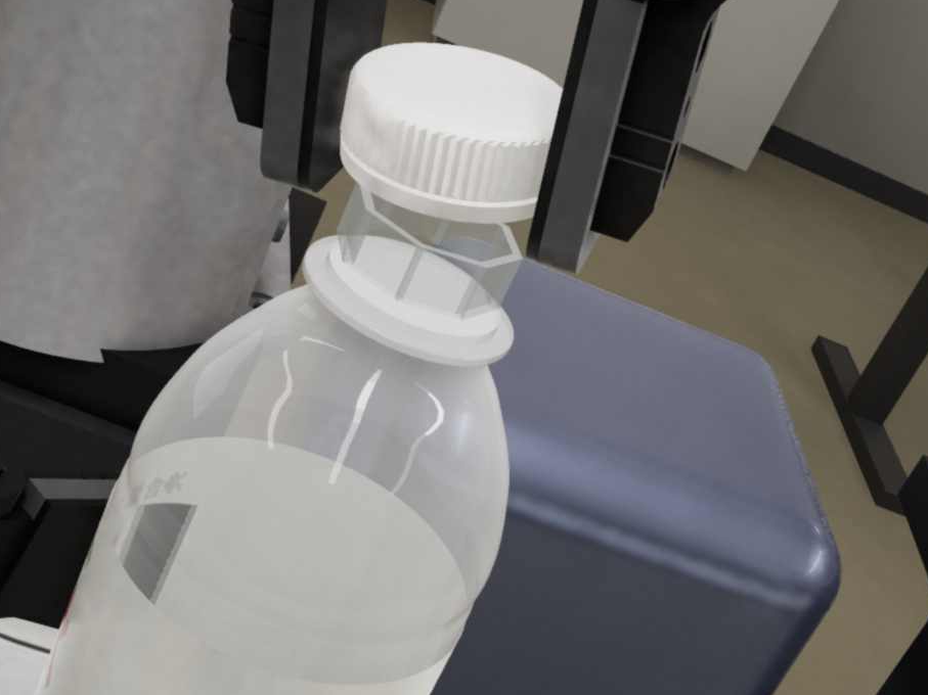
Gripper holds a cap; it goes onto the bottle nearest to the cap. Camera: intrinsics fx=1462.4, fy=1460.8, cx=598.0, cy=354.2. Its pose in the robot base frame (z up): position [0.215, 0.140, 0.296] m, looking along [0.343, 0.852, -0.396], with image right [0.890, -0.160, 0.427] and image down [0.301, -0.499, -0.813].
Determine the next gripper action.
Tilt the cap's top 12° right and 6° away from the camera, pivoting on its lower end. Shift the cap 1.3 mm right and 2.5 mm away from the camera. Then slide it straight on.
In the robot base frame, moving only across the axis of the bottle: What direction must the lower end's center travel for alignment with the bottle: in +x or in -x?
+x
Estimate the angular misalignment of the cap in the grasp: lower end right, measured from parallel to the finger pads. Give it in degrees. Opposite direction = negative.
0
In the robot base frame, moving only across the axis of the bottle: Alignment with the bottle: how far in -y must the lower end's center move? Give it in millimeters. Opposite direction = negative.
-2.1
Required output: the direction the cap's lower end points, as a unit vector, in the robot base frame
[0.23, 0.06, -0.97]
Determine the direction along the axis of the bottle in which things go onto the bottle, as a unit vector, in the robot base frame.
[0.00, 0.00, -1.00]
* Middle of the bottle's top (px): (439, 218)
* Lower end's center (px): (450, 170)
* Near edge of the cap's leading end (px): (431, 217)
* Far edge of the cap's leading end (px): (467, 128)
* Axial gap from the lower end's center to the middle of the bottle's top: 7.8 mm
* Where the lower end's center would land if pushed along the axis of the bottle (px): (428, 220)
